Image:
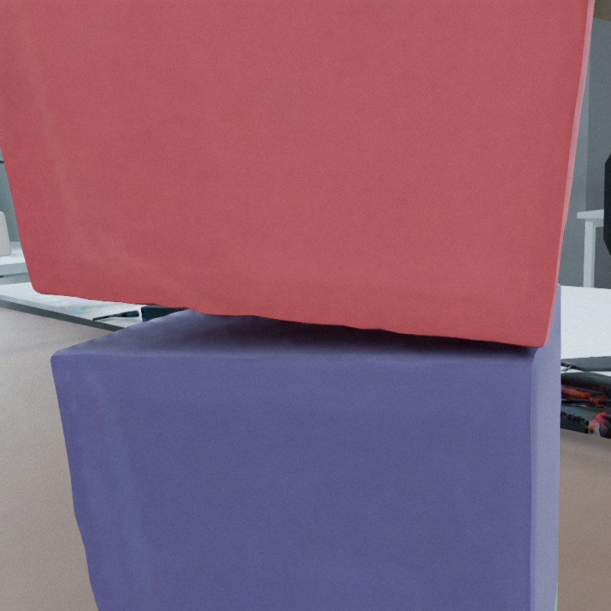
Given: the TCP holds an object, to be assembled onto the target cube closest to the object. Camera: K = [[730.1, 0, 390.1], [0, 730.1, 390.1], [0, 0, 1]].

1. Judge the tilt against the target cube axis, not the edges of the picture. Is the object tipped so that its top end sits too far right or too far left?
right
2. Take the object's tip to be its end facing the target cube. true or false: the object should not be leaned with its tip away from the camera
true
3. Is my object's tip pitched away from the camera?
Yes.
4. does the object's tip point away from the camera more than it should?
yes
